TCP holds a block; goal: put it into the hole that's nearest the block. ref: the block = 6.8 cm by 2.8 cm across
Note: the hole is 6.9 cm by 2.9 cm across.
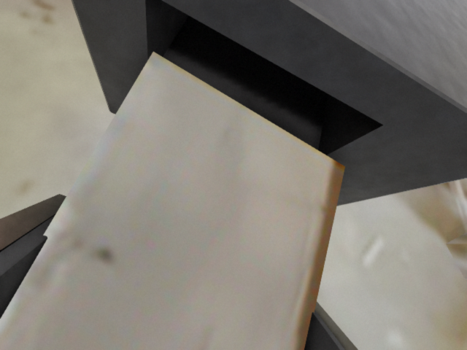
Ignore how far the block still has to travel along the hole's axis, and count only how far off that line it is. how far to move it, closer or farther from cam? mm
closer, 12 mm
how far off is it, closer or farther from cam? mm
farther, 12 mm
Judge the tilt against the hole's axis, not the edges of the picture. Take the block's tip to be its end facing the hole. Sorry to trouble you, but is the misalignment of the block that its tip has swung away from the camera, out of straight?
No
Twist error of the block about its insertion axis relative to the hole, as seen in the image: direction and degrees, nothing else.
clockwise 7°
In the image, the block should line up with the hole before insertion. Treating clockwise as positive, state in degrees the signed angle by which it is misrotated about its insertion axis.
+7°
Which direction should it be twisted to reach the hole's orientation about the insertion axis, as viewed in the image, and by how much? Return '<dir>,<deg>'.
counterclockwise,7
